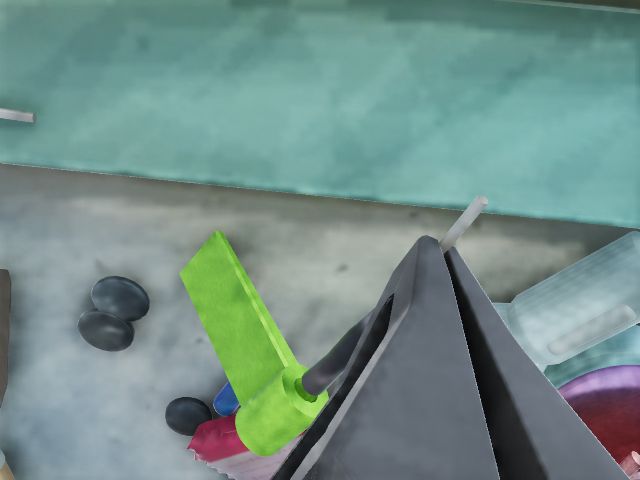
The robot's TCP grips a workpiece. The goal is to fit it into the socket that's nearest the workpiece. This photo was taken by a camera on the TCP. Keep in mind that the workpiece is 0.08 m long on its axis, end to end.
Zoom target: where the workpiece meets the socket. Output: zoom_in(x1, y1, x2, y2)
zoom_in(250, 310, 420, 480)
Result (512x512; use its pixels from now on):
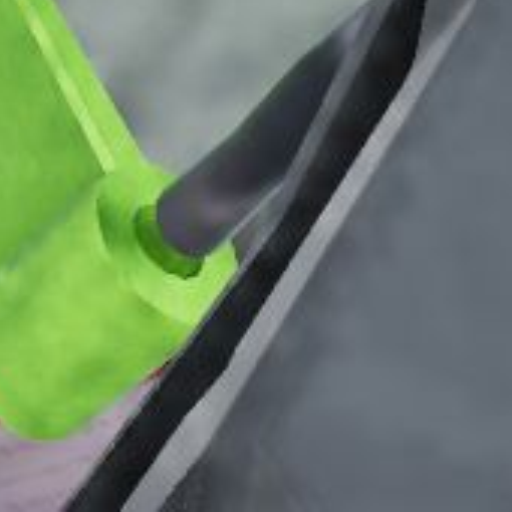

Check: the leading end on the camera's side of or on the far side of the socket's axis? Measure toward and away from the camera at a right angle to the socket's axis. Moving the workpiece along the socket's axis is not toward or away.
Camera's side

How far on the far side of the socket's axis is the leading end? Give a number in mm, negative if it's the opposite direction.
-7.4

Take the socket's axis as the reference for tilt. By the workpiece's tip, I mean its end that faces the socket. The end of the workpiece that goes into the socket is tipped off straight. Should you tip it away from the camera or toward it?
toward

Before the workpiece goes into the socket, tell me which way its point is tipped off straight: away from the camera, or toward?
Away

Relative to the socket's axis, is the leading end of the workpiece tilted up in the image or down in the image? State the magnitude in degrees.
0°

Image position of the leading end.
[189, 220]

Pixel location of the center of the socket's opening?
[168, 240]

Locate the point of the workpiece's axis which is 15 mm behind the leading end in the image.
[270, 153]

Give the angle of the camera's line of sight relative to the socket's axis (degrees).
52

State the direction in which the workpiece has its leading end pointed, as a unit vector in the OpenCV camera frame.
[-0.49, 0.56, 0.67]

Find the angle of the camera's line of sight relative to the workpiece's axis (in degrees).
38

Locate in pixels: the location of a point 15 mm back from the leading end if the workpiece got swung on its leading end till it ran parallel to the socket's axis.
[292, 134]

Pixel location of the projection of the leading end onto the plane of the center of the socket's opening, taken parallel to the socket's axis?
[130, 269]

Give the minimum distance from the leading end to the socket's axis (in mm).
7.4
